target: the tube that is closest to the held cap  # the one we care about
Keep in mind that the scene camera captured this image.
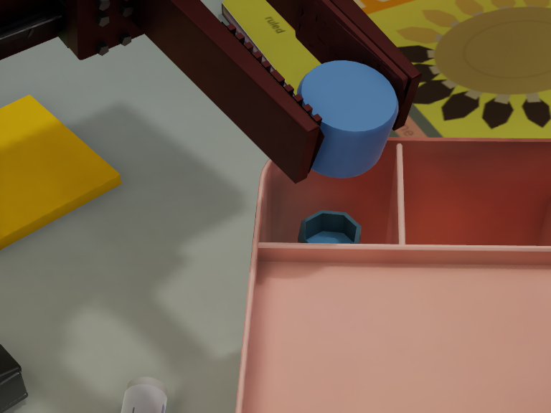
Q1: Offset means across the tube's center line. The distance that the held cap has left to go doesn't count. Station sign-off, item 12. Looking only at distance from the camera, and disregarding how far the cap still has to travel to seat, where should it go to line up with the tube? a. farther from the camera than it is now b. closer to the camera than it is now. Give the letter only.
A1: a
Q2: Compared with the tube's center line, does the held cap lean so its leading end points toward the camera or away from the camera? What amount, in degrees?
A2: away, 8.6°
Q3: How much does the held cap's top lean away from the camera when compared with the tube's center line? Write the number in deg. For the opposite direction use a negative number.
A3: -8.6
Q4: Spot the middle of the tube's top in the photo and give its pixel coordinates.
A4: (329, 231)
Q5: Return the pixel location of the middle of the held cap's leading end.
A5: (336, 145)
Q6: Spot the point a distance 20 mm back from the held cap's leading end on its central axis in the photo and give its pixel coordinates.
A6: (348, 97)
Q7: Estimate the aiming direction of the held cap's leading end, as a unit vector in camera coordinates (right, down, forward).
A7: [-0.12, 0.60, 0.79]
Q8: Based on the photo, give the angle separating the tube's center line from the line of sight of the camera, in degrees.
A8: 44.9°
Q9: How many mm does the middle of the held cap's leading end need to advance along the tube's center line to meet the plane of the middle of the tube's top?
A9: 44.8 mm
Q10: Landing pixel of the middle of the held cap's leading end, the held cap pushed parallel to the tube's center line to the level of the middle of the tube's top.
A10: (334, 254)
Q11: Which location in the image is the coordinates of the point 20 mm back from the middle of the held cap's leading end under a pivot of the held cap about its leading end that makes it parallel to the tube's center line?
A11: (337, 89)
